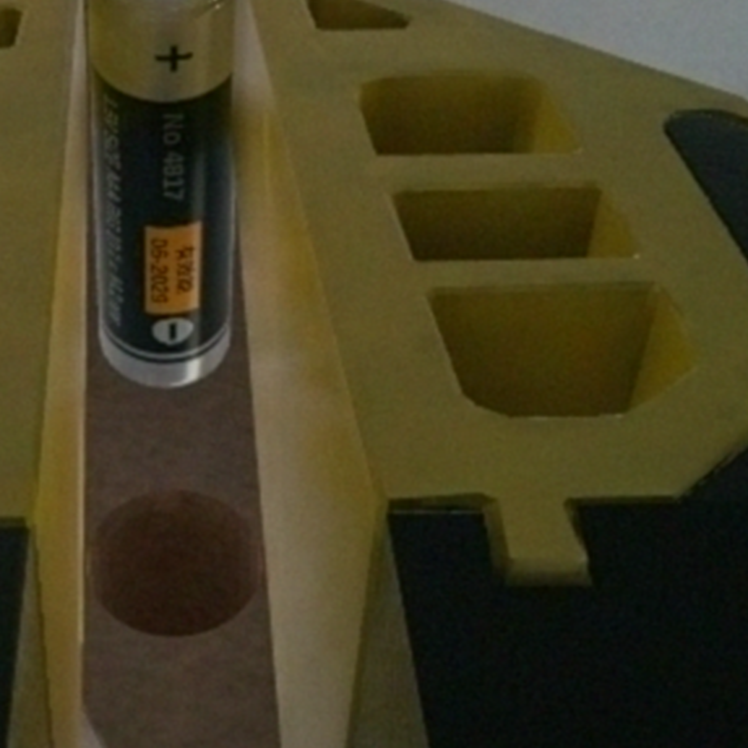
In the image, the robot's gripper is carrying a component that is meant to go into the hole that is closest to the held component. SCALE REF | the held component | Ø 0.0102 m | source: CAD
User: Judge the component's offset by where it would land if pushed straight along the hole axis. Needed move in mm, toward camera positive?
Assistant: -3.2 mm
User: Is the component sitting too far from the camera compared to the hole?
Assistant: No
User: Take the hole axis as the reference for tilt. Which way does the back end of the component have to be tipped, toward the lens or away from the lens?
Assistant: Away from the lens
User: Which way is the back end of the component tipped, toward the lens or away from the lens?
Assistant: Toward the lens
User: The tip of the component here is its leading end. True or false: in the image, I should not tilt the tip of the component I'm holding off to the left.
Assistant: True
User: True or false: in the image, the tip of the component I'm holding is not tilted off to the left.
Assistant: False
